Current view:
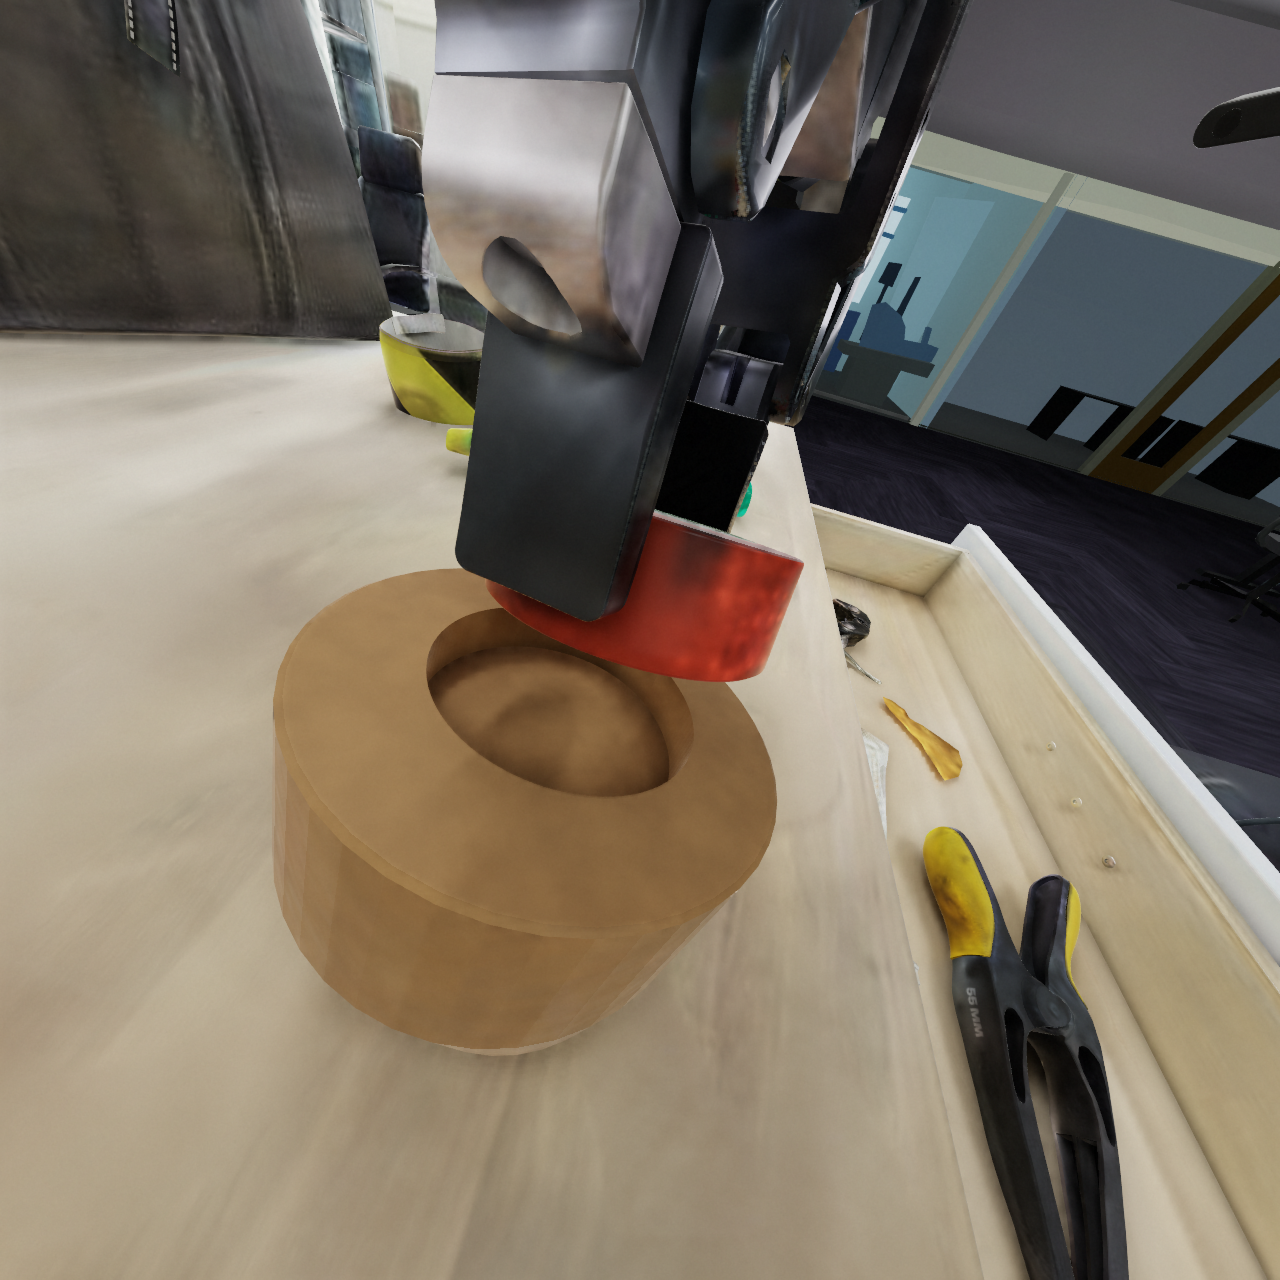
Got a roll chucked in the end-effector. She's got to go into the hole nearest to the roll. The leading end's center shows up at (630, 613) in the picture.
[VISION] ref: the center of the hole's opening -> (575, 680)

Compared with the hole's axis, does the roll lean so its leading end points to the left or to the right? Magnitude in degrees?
Right, 7 deg
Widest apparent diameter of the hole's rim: 279 px
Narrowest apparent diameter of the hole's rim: 170 px
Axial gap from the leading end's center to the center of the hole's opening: 16.7 mm
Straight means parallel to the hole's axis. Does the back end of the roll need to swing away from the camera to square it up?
No
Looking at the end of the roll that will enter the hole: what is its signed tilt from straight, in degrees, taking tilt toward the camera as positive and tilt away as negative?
9°
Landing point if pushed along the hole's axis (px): (598, 680)
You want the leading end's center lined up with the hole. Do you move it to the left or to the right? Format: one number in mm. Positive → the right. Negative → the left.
-4.4
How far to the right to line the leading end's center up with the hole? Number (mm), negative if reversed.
-4.4
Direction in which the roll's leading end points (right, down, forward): [-0.30, 0.90, 0.31]
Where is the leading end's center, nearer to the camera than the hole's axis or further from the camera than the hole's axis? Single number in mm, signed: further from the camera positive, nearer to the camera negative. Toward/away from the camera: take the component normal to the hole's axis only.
3.4
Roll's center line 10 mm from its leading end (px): (646, 563)
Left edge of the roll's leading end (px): (495, 570)
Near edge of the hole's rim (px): (525, 780)
